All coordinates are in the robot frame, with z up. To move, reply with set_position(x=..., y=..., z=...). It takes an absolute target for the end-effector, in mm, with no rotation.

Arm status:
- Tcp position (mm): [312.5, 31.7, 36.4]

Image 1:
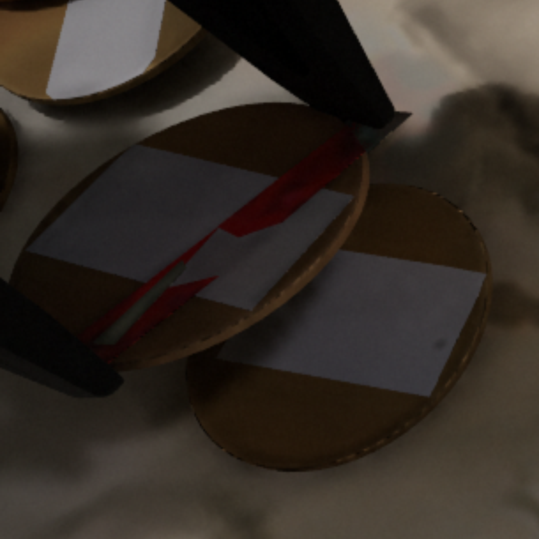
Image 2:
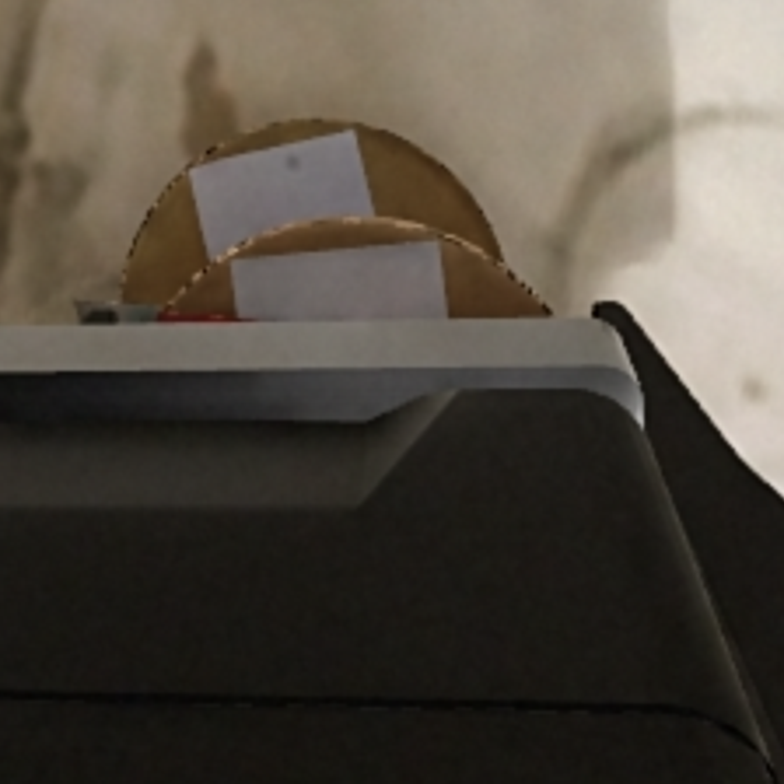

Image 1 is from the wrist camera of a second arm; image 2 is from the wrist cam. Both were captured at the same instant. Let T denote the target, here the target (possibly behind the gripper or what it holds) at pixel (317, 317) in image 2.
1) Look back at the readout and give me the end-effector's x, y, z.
[312.5, 31.7, 36.4]
